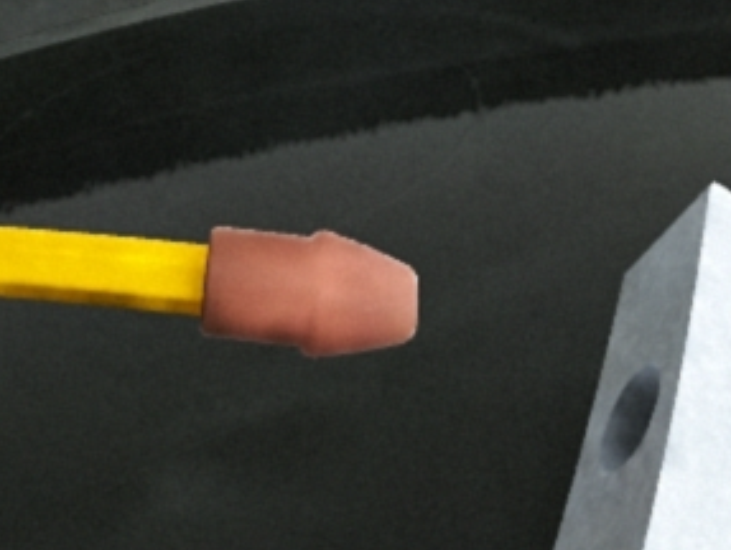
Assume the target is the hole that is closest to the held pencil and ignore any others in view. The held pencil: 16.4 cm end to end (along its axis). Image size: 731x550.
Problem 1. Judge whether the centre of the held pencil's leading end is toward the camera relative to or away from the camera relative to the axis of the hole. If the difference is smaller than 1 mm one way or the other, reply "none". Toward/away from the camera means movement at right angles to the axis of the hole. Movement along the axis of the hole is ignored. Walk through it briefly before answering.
Leading end at [414, 305], hole at [629, 418]
Gap along the axis ≈ 29.4 mm
Pushed straight in, it lands at [642, 428]
Its miss has a component of 16.8 px toward the camera
Scale that way ≈ 3.03 px/mm
Offset = 16.8 / 3.03 = 5.5 mm
Answer: Toward
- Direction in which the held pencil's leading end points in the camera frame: [0.99, 0.11, 0.02]
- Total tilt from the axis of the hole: 20°
